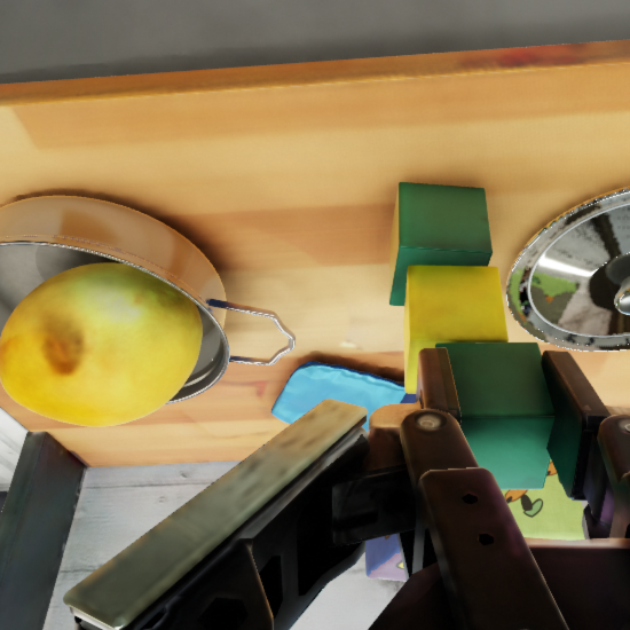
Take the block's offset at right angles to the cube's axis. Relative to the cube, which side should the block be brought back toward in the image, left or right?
Left
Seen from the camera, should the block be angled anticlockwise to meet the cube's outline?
No
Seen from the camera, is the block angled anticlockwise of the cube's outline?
Yes
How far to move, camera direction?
3.1 mm away from the camera.
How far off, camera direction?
3.1 mm too close to the camera.
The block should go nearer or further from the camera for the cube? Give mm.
Further, 3.1 mm.
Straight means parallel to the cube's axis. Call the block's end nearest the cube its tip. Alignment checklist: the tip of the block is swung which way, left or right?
left
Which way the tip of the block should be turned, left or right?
It should be turned to the right.
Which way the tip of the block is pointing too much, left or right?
It points too much to the left.
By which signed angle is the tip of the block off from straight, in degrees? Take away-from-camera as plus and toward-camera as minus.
+16°
